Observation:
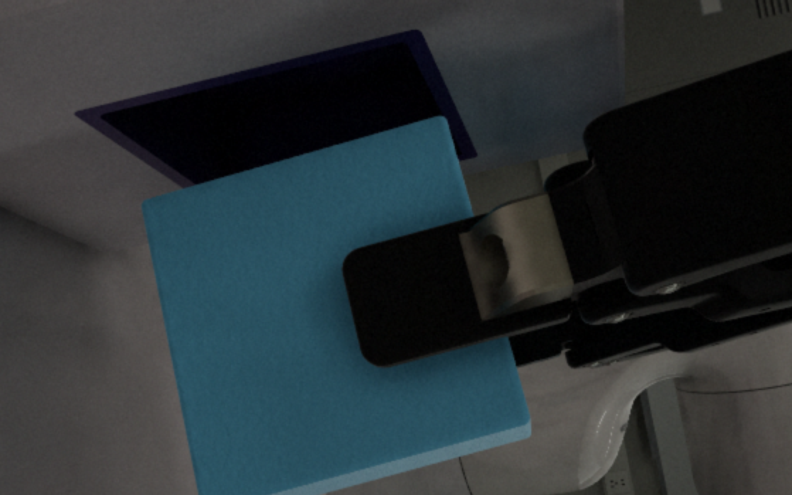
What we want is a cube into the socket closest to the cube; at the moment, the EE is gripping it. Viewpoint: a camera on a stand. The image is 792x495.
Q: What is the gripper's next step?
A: Swing the cube's rear end 6° left, pivoting on its leading end. Roll it 5° counterclockwise, as seen from its rear end. Move the cube 3.1 mm left and 3.1 mm to the near side. Then slide it straight in.
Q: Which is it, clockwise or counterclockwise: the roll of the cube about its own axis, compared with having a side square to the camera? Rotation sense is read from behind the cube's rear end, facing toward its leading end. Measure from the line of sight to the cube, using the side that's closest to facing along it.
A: counterclockwise
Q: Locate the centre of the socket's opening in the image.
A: (302, 137)
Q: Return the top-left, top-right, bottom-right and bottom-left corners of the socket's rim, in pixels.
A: (97, 115), (405, 41), (462, 155), (227, 207)
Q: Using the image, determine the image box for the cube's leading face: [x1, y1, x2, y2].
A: [137, 111, 467, 267]
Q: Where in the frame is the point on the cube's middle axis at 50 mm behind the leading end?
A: (378, 422)
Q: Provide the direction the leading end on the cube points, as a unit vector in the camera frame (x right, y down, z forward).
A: [-0.26, -0.94, 0.22]
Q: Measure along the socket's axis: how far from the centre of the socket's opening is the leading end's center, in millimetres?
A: 14.1 mm
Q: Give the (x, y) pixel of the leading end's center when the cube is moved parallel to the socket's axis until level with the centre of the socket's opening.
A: (316, 141)
